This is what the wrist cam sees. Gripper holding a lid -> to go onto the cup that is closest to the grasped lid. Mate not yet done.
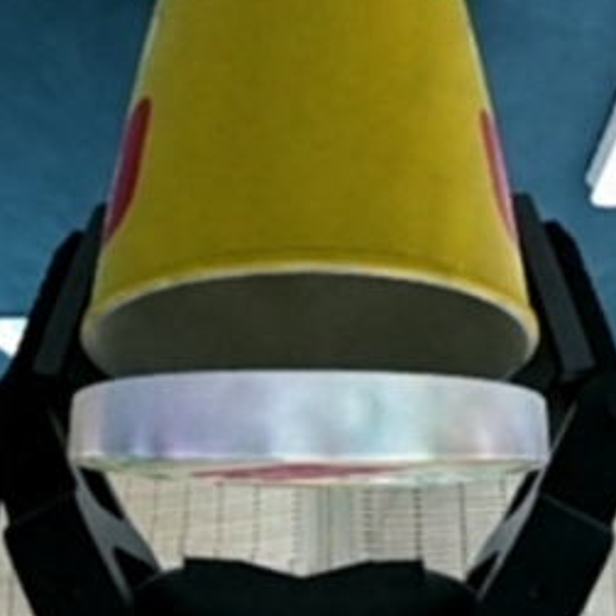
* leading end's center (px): (309, 421)
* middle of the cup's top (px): (309, 369)
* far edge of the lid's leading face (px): (309, 445)
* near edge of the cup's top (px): (309, 264)
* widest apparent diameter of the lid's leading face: 471 px
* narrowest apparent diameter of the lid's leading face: 76 px
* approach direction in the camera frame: [0.00, -0.87, 0.50]
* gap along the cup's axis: 7 mm
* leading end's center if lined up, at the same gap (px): (309, 412)
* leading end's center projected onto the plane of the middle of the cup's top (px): (309, 380)
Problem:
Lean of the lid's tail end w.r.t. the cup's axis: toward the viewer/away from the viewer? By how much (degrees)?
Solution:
away, 5°
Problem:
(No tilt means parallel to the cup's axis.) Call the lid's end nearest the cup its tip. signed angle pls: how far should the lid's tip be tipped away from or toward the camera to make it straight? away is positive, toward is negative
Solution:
+5°
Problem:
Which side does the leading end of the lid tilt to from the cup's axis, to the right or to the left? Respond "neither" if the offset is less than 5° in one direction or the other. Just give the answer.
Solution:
neither
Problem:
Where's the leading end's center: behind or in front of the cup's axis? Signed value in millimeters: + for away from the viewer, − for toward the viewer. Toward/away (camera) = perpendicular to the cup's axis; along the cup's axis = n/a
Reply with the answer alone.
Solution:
6
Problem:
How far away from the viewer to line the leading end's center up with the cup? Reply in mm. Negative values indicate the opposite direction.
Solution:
-6
